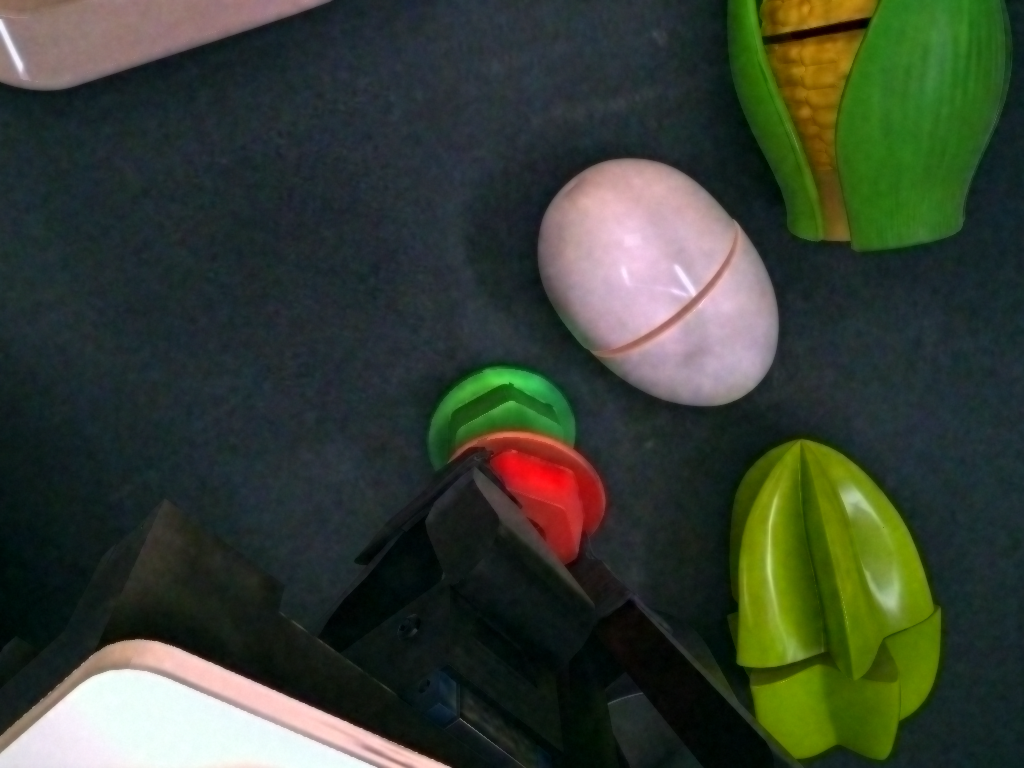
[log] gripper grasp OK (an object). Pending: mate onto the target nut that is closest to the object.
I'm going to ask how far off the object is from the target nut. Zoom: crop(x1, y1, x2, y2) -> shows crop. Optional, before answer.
crop(370, 350, 640, 620)
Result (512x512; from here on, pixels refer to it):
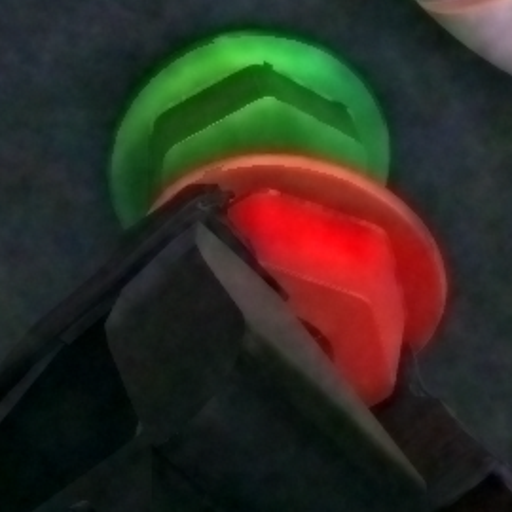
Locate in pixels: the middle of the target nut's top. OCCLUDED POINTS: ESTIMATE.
(264, 206)
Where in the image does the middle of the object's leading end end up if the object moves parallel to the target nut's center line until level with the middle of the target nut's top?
(276, 227)
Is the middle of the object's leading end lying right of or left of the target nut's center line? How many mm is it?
1 mm right
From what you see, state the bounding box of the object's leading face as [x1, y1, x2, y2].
[139, 148, 447, 378]
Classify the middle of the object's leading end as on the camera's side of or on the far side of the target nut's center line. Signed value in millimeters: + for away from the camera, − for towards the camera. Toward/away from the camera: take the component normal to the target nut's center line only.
3
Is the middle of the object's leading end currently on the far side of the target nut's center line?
Yes
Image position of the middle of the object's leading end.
(291, 269)
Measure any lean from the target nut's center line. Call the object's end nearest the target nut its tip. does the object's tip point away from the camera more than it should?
no
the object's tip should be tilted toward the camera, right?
no
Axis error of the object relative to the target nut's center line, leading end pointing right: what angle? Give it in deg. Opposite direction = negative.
22
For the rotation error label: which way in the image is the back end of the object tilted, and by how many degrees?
Left, 22°
